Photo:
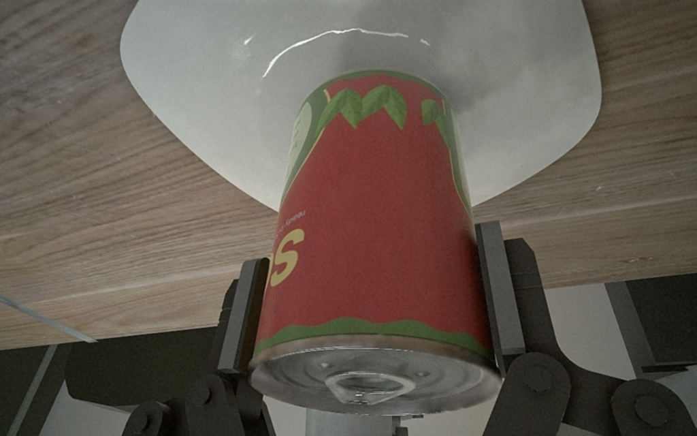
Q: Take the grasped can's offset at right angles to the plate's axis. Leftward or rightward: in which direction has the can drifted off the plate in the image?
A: Rightward

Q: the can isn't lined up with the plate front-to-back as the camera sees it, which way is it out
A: forward, toward the camera

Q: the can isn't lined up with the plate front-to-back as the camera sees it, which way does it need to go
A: back, away from the camera
